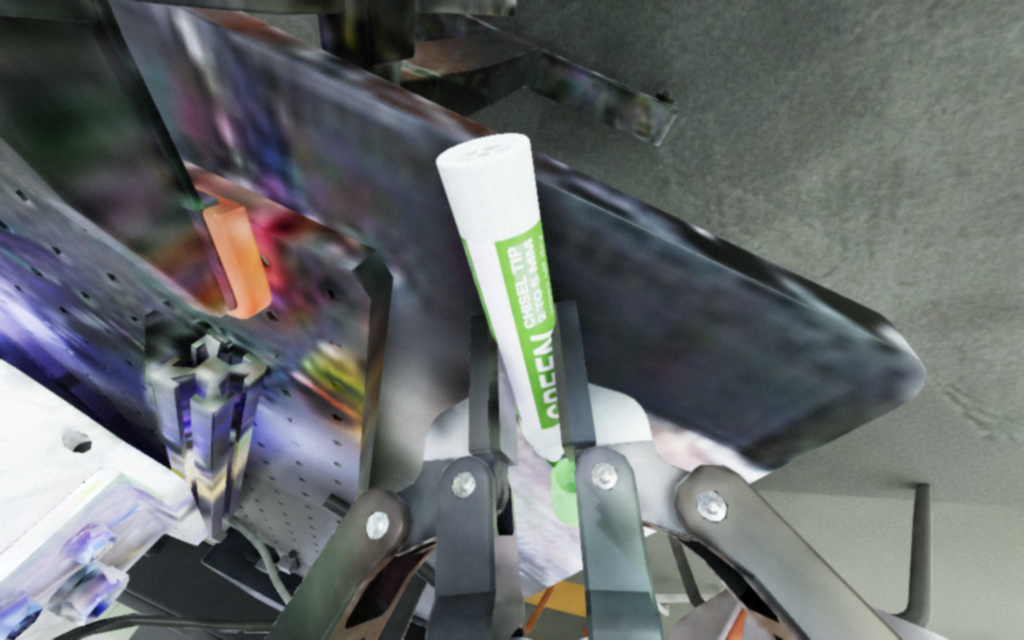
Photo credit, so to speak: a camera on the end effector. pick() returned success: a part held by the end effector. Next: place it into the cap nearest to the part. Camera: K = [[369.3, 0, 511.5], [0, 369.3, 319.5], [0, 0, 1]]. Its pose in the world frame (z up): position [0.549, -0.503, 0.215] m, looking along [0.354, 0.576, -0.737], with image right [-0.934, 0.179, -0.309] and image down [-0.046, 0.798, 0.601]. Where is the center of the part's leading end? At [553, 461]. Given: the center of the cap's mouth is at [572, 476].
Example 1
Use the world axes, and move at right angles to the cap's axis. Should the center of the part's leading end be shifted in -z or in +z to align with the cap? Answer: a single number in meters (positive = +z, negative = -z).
-0.001

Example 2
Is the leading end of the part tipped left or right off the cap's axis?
Right

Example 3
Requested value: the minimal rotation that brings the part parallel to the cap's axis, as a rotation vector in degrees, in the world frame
[3, 0, -4]

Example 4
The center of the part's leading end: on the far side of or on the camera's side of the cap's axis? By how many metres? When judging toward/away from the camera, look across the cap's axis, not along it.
0.000 m

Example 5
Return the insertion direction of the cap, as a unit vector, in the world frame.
[0.07, 1.00, 0.00]

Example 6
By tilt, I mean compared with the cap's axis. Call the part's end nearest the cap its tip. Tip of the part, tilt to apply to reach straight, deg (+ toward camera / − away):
2°

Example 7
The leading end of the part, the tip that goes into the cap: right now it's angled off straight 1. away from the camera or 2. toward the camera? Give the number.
1

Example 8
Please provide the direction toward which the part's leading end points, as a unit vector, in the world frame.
[0.00, 1.00, -0.05]
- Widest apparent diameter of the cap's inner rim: 35 px
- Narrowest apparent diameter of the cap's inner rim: 32 px
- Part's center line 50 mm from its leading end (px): [532, 373]
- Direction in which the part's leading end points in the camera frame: [0.20, 0.76, 0.61]
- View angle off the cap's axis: 30°
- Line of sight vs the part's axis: 30°
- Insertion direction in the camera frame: [0.12, 0.79, 0.60]
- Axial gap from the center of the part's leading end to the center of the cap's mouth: 0.010 m
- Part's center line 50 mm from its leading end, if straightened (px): [545, 368]
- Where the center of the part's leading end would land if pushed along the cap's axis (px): [555, 475]
